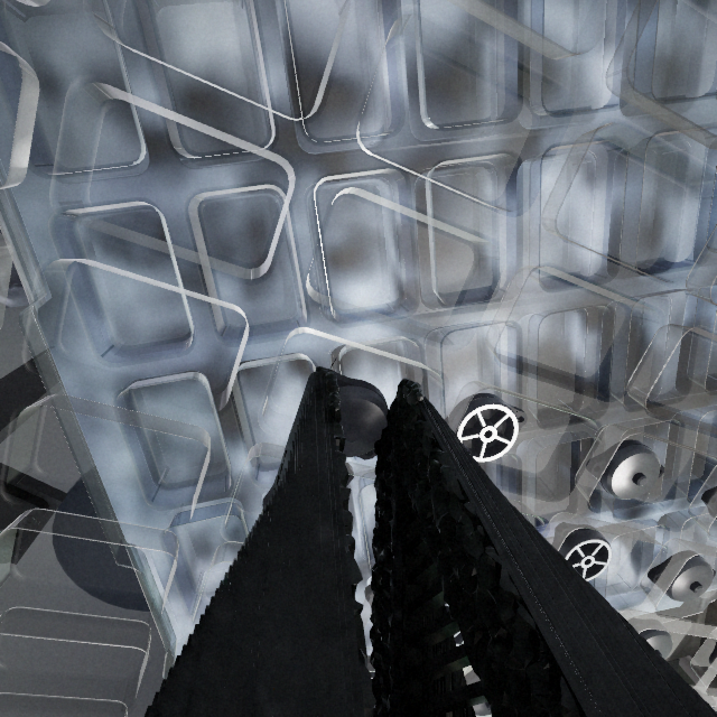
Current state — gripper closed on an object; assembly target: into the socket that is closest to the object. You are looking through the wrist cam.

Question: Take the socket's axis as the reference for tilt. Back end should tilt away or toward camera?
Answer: toward
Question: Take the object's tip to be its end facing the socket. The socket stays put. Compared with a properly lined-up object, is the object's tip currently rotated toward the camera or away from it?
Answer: The tip is rotated 9° toward the camera.
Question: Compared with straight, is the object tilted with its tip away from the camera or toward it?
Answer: It's tilted with its tip toward the camera.
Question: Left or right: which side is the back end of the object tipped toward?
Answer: Left
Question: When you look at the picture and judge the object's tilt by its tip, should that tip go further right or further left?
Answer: The tip should go further left.
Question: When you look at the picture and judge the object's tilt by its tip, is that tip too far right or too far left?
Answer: The tip is too far right.
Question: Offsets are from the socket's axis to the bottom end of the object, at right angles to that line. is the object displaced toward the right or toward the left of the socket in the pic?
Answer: toward the left
